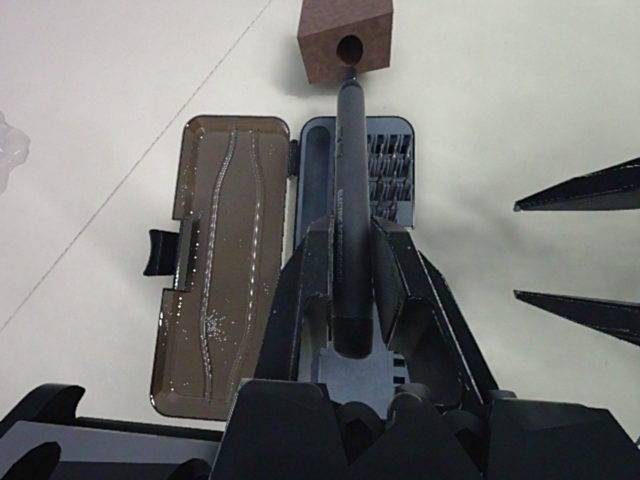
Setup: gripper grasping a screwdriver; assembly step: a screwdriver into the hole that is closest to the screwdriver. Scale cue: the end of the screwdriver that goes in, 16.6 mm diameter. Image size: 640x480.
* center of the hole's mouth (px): (349, 52)
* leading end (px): (350, 72)
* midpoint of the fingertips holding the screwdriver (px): (351, 219)
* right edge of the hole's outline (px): (363, 50)
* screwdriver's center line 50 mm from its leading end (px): (350, 133)
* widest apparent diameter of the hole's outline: 33 px
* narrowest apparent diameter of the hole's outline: 26 px
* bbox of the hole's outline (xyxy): [336, 34, 363, 67]
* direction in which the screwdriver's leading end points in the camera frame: [0.05, -0.94, 0.35]
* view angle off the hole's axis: 28 degrees
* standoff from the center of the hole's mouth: 18 mm
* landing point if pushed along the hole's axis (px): (350, 55)

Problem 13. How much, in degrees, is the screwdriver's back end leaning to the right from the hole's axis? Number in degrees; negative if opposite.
1

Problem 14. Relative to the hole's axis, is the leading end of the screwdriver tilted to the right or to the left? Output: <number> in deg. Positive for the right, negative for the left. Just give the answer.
-1

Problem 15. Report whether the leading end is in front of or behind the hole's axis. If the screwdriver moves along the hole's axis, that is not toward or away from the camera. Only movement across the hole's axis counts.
behind

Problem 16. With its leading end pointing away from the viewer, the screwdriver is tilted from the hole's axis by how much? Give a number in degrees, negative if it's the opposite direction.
0
